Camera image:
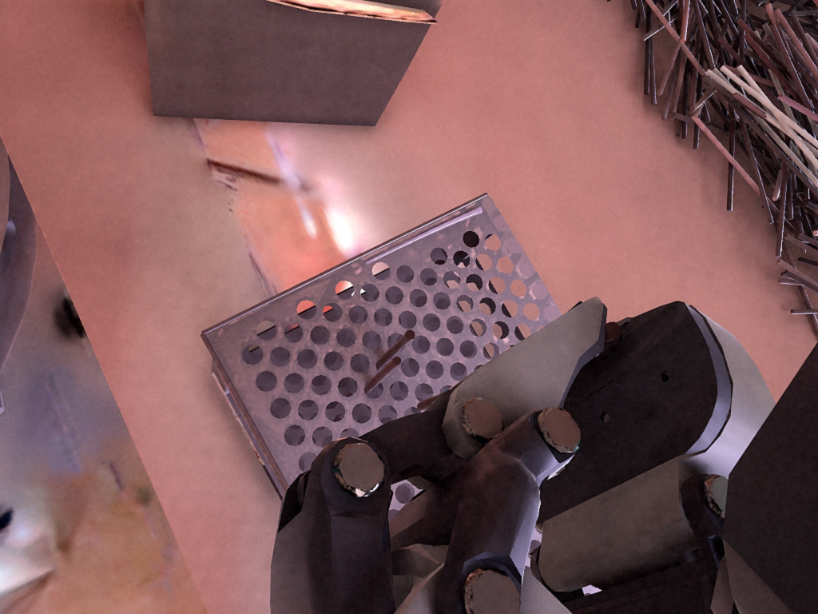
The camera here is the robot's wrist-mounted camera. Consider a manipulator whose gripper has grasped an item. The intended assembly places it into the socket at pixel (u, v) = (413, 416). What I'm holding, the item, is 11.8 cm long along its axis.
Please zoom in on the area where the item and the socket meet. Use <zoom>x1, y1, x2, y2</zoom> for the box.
<zoom>350, 370, 450, 470</zoom>
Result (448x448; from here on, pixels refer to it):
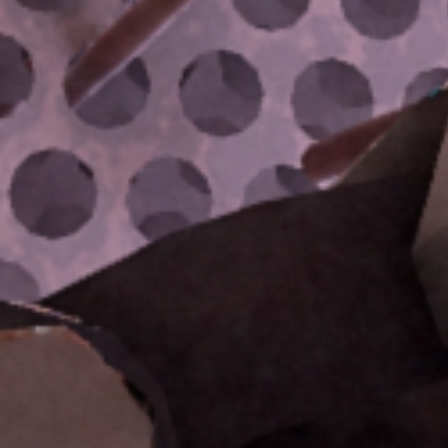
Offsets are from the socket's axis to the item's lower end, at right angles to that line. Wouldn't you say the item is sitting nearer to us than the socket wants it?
Yes
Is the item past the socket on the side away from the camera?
No
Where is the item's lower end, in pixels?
[319, 163]
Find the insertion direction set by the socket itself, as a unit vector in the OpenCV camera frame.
[-0.29, 0.26, 0.92]
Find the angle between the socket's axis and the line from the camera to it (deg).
18°
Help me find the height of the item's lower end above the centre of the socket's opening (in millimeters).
29.3 mm
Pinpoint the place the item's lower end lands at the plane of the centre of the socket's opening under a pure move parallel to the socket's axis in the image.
[220, 202]
